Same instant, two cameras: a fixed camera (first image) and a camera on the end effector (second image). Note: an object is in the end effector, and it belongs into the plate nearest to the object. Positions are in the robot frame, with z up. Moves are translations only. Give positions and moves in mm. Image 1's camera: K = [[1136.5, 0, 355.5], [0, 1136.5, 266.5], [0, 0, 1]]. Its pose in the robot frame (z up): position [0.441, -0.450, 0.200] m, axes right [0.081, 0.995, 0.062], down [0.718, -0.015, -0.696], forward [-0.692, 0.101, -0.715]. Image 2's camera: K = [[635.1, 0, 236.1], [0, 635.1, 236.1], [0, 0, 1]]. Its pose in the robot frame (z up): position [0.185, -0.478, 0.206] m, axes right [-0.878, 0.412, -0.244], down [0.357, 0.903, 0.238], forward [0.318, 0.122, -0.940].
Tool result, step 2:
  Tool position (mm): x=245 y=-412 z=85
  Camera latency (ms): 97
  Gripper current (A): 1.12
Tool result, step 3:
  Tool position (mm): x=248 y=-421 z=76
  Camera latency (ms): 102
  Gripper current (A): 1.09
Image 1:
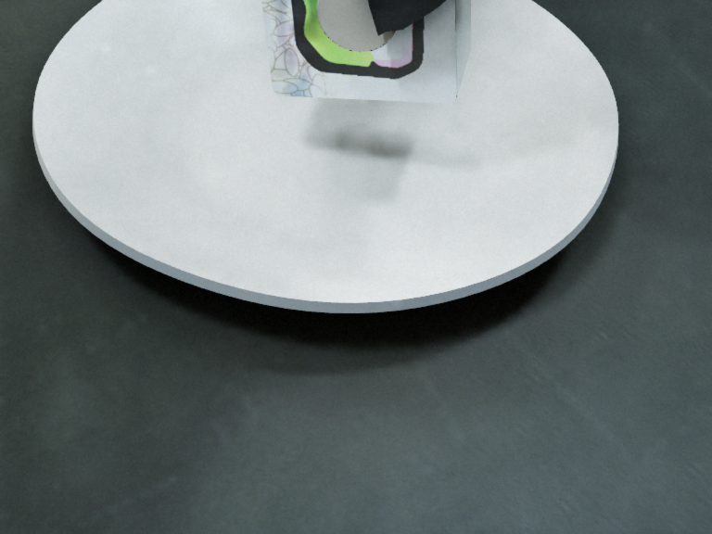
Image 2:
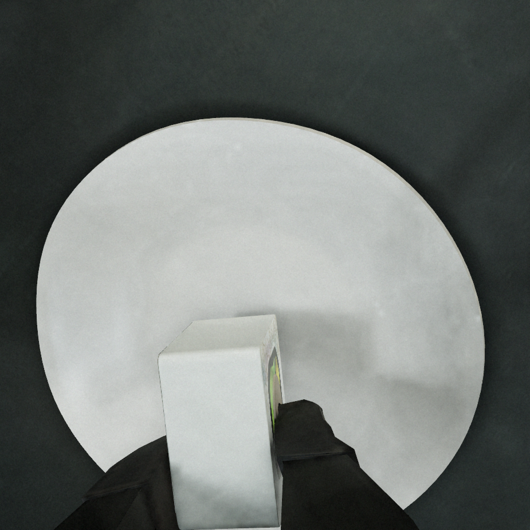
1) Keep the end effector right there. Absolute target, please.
x=248 y=-421 z=76
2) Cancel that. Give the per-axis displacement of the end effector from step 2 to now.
x=3 y=-9 z=-9
